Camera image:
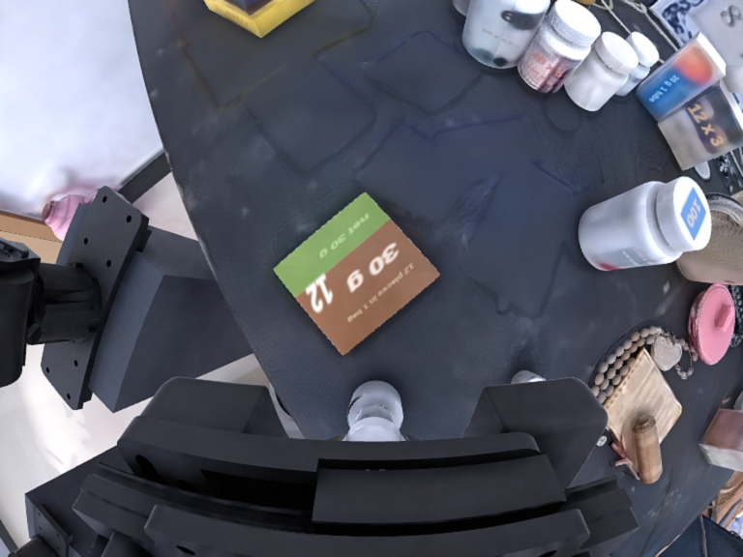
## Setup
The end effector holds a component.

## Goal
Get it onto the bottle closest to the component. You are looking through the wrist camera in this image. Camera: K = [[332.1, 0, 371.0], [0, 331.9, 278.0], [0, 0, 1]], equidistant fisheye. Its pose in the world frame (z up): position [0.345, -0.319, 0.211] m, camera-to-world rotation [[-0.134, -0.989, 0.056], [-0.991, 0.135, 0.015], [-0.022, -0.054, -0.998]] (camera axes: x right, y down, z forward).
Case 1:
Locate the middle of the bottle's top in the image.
(374, 427)
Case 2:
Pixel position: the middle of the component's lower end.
(374, 440)
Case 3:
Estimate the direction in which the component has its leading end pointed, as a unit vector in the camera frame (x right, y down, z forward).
[0.01, 0.03, 1.00]
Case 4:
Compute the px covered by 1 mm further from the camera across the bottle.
1.7
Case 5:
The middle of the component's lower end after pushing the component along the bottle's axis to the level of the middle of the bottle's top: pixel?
(374, 430)
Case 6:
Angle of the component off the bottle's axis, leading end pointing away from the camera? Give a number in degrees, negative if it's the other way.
-2
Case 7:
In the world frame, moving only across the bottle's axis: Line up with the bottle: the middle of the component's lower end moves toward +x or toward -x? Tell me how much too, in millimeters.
1.6 mm +x
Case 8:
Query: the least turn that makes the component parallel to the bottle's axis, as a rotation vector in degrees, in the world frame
[0, 2, 0]
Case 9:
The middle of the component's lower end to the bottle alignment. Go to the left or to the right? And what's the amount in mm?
0.1 mm left
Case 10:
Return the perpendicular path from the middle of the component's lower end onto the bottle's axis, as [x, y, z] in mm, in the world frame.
[1.6, -0.2, 0.0]
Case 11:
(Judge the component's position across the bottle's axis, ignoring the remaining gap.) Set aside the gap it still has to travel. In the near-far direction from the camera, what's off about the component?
It's too far from the camera.
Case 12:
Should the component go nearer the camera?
Yes
